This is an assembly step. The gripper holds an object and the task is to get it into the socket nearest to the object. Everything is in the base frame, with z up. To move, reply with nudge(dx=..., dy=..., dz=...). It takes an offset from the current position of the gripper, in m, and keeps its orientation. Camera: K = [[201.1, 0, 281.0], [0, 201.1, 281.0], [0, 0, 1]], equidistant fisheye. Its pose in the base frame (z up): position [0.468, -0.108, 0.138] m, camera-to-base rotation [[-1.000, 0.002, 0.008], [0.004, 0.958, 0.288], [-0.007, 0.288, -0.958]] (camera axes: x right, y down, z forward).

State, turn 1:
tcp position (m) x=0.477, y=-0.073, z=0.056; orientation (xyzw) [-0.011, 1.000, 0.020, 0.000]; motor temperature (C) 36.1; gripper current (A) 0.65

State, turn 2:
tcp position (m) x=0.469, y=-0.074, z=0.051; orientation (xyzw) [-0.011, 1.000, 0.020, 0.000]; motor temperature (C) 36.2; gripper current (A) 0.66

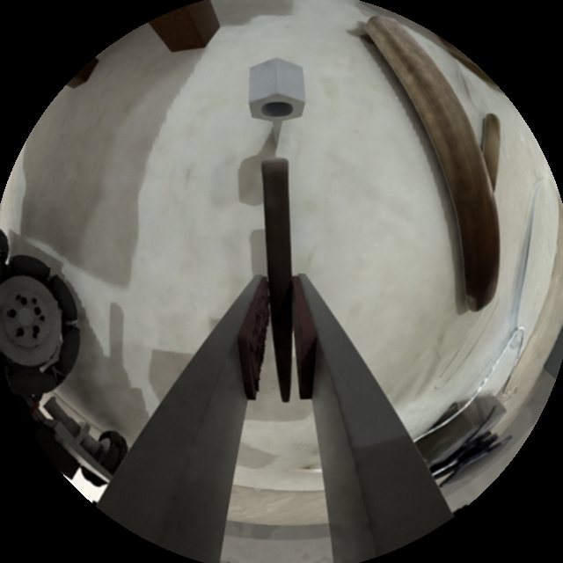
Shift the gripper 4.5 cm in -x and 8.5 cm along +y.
nudge(dx=-0.045, dy=0.085, dz=0.000)
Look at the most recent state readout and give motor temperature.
36.2 C
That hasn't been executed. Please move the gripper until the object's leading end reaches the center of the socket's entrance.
nudge(dx=-0.001, dy=-0.025, dz=0.000)
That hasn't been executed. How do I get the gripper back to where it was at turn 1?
nudge(dx=0.008, dy=0.001, dz=0.005)
